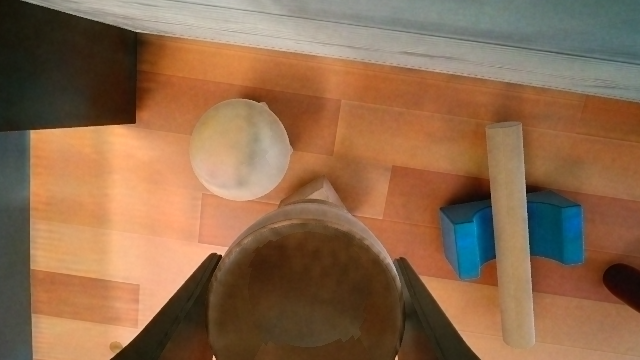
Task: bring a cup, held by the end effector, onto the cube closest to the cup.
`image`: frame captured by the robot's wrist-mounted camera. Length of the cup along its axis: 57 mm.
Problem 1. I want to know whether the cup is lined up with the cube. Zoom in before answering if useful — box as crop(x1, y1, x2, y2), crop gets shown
crop(130, 20, 470, 360)
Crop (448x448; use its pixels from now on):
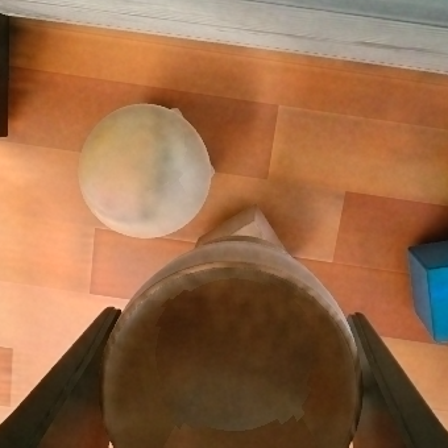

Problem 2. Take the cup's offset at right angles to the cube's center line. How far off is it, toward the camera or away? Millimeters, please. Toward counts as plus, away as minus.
+5.4 mm

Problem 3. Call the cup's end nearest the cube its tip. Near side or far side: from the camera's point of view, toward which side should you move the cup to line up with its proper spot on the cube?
Far side

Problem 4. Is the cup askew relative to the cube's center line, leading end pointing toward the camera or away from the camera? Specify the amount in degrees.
Away, 8°
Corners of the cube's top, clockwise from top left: (187, 259), (254, 220), (296, 288), (230, 325)

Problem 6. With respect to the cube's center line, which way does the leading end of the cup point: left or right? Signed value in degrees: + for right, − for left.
0
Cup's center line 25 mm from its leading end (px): (236, 335)
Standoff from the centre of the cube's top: 41.9 mm
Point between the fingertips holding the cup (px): (231, 317)
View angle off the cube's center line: 20°
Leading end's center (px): (238, 307)
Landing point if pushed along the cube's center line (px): (244, 260)
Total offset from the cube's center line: 5.4 mm
